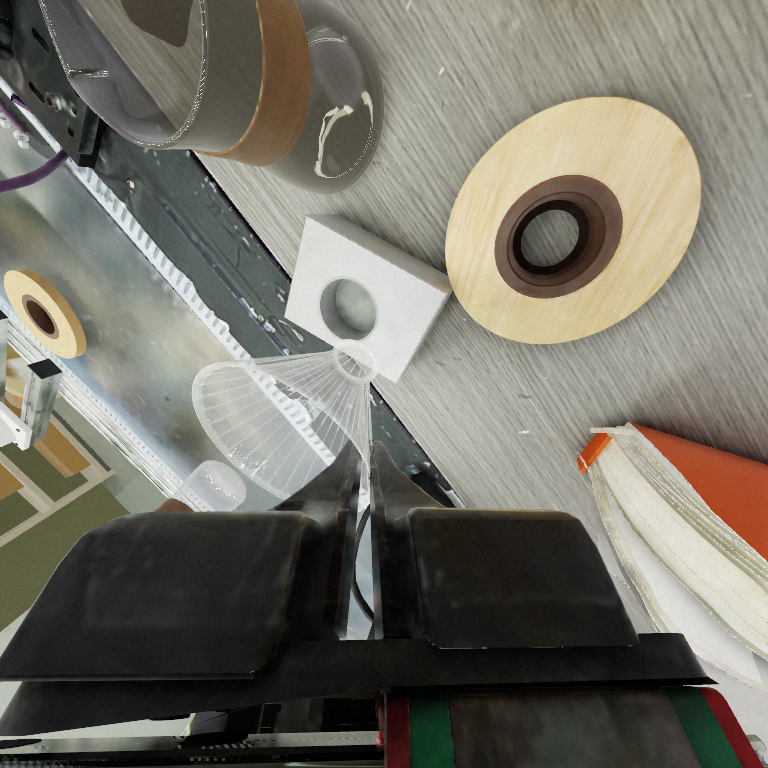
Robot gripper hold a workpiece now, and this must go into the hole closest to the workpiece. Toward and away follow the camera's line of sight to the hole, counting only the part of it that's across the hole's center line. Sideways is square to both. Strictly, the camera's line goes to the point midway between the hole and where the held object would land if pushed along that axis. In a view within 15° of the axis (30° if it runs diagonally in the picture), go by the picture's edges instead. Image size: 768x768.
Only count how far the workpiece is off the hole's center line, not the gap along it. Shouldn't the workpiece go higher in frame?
Yes
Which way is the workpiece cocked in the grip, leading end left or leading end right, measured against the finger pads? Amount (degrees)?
right, 23 deg
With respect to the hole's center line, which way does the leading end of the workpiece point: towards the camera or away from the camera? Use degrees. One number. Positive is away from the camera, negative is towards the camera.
-6
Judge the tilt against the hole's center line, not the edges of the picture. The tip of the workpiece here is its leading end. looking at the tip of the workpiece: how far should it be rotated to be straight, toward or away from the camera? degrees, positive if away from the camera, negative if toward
+6°
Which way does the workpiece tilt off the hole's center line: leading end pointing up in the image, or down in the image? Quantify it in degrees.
up, 6 deg
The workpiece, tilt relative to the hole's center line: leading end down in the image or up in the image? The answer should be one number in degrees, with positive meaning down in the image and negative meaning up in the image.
-6
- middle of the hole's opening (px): [347, 311]
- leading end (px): [355, 361]
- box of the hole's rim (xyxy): [319, 279, 376, 340]
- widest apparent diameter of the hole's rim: 65 px
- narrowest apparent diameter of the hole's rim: 53 px
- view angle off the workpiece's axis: 43 deg
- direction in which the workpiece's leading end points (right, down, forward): [0.37, -0.58, 0.73]
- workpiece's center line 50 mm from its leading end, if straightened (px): [314, 399]
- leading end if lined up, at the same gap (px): [325, 323]
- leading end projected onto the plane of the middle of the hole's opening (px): [373, 344]
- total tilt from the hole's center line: 8 deg
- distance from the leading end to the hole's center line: 30.7 mm
